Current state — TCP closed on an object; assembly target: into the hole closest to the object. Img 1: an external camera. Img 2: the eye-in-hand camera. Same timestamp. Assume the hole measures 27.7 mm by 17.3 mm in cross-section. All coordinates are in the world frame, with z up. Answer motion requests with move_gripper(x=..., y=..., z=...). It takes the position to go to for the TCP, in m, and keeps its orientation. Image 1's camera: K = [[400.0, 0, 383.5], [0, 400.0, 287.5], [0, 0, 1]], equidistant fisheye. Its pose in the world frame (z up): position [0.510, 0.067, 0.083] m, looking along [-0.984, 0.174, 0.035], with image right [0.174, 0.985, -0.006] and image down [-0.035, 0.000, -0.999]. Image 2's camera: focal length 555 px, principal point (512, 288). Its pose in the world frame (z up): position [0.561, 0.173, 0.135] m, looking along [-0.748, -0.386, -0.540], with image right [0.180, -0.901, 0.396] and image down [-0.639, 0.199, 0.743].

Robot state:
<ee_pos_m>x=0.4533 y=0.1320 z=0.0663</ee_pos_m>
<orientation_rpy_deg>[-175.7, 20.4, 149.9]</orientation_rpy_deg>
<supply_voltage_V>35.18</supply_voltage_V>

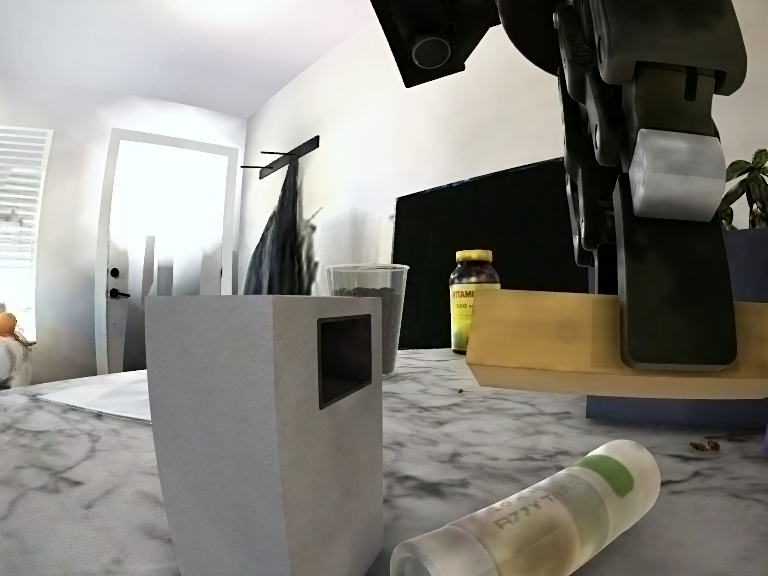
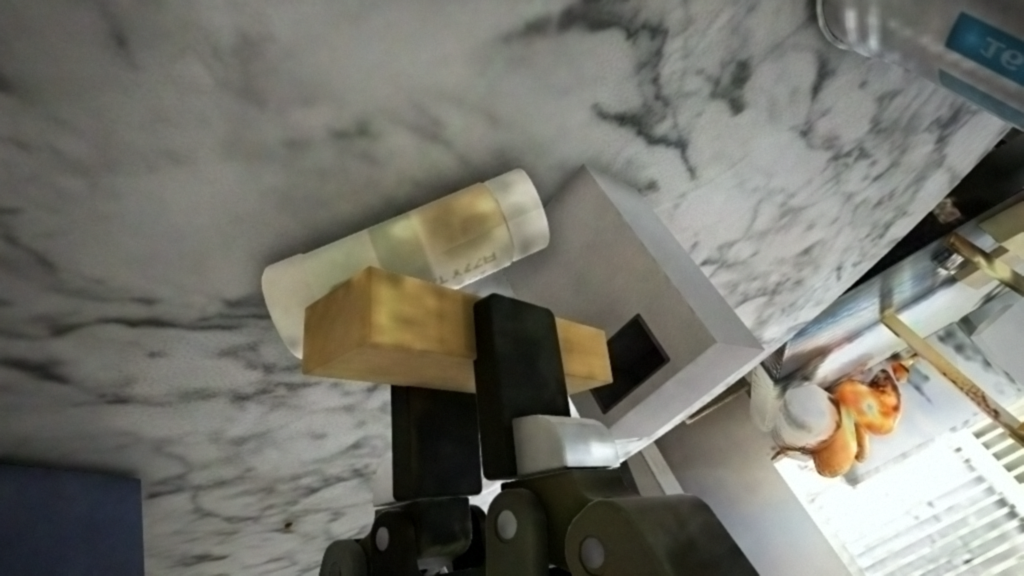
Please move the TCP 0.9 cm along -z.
move_gripper(x=0.4533, y=0.1320, z=0.0573)
